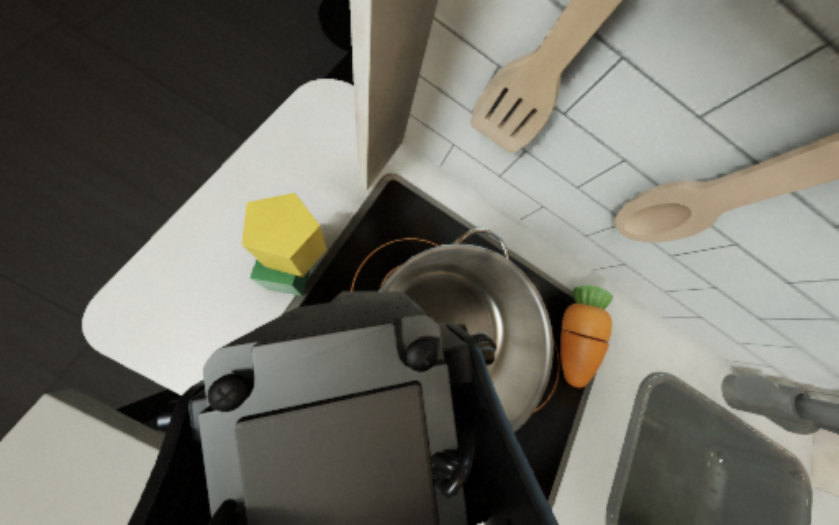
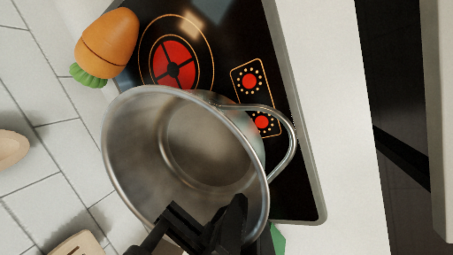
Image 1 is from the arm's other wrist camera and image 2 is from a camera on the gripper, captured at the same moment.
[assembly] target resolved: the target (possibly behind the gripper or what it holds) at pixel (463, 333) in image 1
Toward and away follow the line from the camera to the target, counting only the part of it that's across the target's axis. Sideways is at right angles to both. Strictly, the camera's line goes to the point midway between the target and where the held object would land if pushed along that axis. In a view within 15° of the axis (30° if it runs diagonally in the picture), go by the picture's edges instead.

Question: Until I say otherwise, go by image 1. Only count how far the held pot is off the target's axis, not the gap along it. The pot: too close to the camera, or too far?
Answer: Too close
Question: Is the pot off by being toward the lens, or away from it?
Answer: Toward the lens, 27.1 mm.
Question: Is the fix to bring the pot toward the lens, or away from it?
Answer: Away from the lens, 27.1 mm.
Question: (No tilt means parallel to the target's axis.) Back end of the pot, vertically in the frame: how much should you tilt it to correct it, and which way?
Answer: 2°, up
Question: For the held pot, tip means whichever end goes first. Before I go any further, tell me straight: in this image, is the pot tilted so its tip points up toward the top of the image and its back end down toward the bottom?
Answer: Yes
